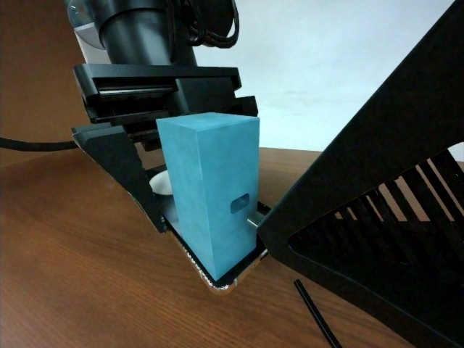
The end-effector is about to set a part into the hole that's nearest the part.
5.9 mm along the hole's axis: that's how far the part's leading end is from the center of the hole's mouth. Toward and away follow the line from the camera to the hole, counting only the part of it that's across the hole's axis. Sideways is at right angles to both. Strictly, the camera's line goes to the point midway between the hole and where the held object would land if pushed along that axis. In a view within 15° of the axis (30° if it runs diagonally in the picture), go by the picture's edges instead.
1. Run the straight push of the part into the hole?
Not yet. Tilt the part's tail end 9° nearer to the camera, pivoting on its leading end. Move the part 2 mm toward the top of the picture and 5 mm nearer to the camera. Then guide it straight in.
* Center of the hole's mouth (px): [240, 203]
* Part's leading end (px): [251, 216]
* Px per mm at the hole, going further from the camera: 1.2
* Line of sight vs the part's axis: 68°
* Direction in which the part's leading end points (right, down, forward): [-0.73, -0.38, 0.56]
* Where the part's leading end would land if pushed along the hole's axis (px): [243, 210]
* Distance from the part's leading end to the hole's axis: 6 mm
